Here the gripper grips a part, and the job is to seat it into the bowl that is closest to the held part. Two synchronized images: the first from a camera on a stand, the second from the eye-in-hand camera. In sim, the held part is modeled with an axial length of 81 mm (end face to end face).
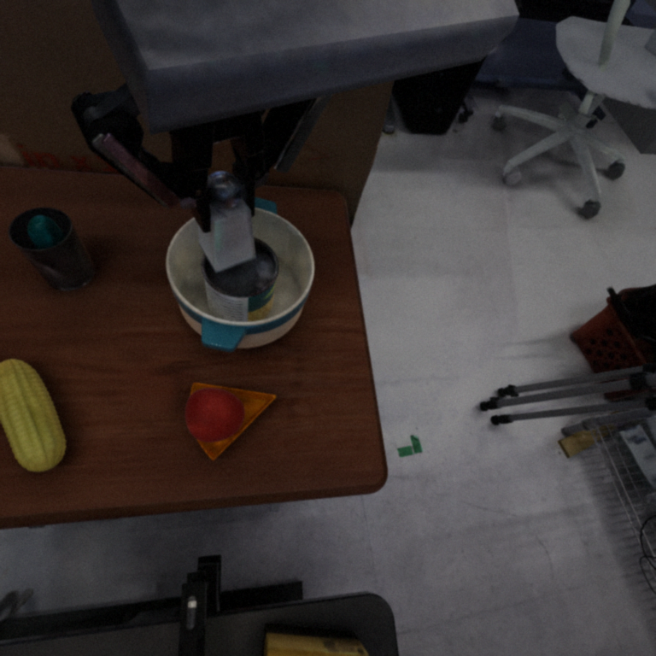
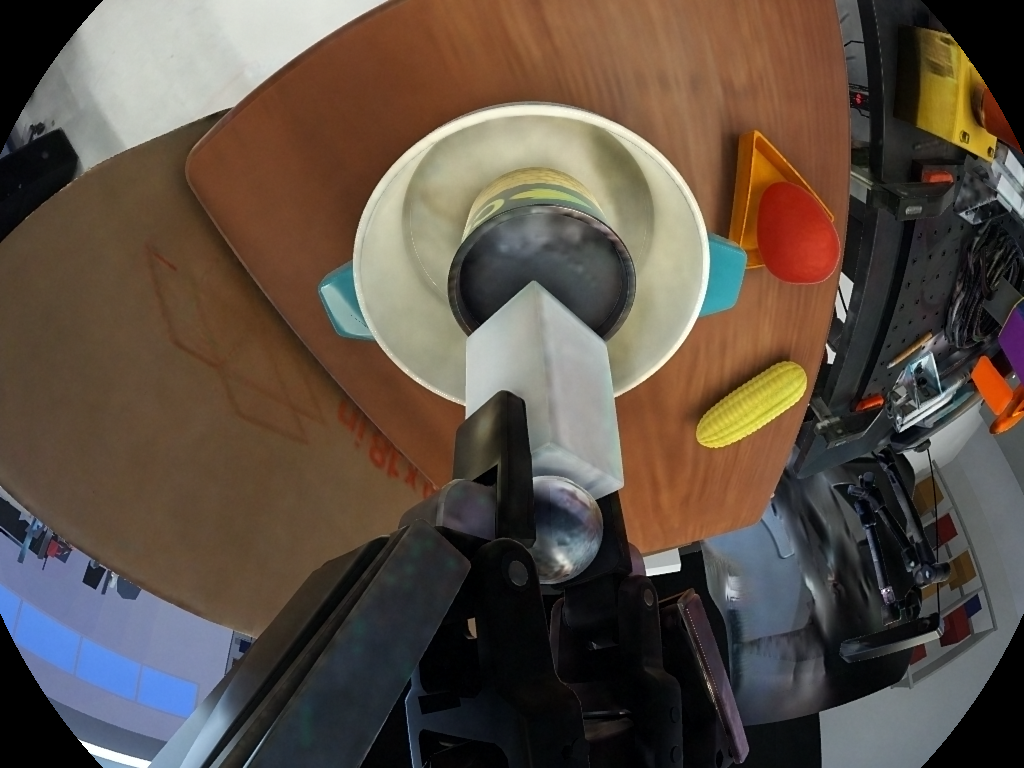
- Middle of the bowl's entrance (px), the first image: [243, 260]
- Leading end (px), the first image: [227, 251]
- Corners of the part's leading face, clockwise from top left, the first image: [198, 244], [238, 230], [256, 258], [215, 274]
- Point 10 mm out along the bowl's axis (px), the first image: [243, 253]
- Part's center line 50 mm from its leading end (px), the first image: [224, 209]
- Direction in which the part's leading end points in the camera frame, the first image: [-0.17, 0.45, 0.87]
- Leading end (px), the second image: [537, 339]
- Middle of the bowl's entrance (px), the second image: [533, 297]
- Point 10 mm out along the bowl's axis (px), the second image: [535, 314]
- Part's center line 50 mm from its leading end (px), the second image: [544, 465]
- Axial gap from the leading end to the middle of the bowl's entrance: 6.9 mm
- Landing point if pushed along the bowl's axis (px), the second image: [536, 327]
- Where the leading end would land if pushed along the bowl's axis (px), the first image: [228, 256]
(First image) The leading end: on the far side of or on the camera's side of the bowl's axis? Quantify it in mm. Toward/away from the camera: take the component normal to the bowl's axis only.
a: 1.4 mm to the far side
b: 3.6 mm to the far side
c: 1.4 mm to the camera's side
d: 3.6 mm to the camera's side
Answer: b
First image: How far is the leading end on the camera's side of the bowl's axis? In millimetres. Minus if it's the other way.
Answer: -3.6
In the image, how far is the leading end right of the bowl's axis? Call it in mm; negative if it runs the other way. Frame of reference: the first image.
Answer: -12.5
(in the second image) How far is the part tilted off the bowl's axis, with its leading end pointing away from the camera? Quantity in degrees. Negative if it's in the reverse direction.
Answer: -1
